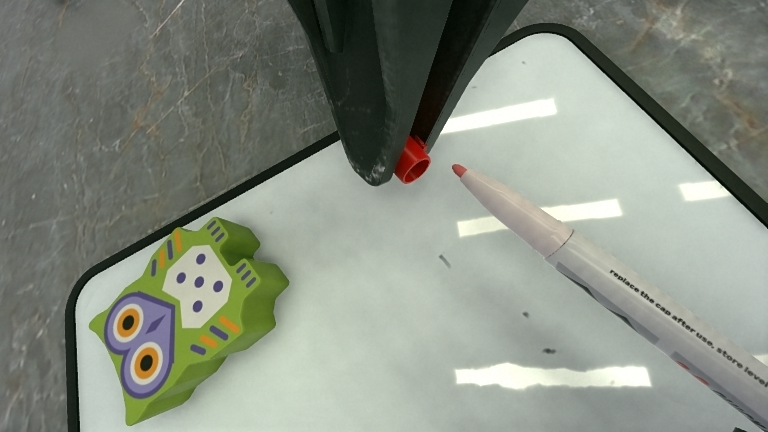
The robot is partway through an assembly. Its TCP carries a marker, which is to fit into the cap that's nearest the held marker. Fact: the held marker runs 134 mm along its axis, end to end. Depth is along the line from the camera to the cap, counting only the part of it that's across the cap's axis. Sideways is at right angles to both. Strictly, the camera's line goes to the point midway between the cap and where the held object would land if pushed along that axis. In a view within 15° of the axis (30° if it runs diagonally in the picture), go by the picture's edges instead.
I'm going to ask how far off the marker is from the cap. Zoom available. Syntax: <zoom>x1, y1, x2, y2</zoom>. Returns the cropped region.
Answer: <zoom>350, 80, 540, 270</zoom>
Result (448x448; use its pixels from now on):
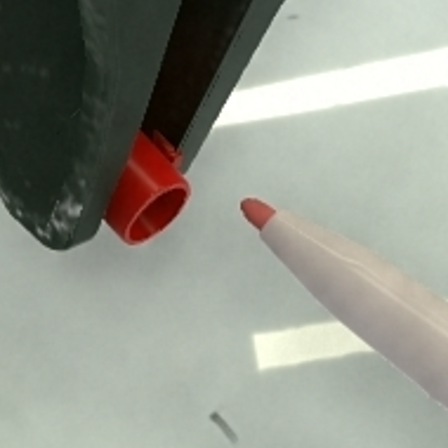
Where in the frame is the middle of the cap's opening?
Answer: (157, 215)
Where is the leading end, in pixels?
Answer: (242, 201)
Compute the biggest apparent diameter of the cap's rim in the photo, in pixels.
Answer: 74 px
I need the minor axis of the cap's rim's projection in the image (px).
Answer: 27 px
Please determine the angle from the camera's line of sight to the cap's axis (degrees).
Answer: 68°
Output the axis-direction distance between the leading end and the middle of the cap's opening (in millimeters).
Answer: 5.4 mm
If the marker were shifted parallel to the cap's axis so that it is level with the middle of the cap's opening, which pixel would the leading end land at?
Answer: (212, 171)
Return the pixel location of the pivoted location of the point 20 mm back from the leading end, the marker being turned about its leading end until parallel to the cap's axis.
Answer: (365, 327)
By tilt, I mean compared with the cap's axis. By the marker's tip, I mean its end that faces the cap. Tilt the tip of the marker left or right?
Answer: Right
